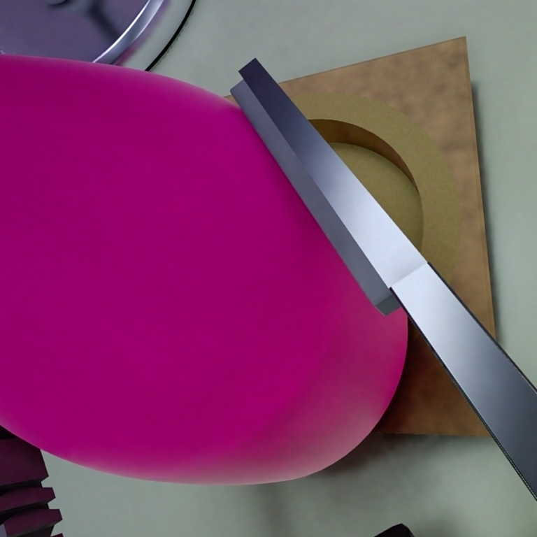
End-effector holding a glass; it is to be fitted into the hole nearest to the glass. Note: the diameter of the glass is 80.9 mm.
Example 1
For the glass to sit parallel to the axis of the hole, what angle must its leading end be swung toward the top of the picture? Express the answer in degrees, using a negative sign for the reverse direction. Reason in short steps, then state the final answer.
Leading end at (266, 331)
50 mm back along its center line: (166, 281)
If it were straight, that would be at (167, 287)
The difference has a component of 6.0 px toward the top of the picture
At about 4.66 px/mm, that's 6.0 / 4.66 = 1.3 mm
Its tail end leans asin(1.3 / 50) = 1° that way, so its leading end points toward the bottom of the picture
Answer: +1

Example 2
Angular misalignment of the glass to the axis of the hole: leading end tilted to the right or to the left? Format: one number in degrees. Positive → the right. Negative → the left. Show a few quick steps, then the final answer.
Leading end at (266, 331)
50 mm back along its center line: (166, 281)
If it were straight, that would be at (167, 287)
The difference has a component of 1.7 px to the left
At about 4.11 px/mm, that's 1.7 / 4.11 = 0.4 mm
Its tail end leans asin(0.4 / 50) = 0° that way
Answer: 0

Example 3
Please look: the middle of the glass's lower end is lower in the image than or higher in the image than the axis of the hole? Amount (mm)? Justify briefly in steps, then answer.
Leading end at (266, 331), hole at (290, 233)
Gap along the axis ≈ 6.1 mm
Pushed straight in, it lands at (274, 335)
Its miss has a component of 99.5 px toward the bottom of the picture
Scale that way ≈ 3.1 px/mm
Offset = 99.5 / 3.1 = 32.1 mm
Answer: Lower, 32.1 mm
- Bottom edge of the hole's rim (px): (291, 363)
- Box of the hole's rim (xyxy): [180, 119, 422, 363]
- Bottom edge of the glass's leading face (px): (264, 482)
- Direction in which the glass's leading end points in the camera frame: [0.41, 0.31, 0.86]
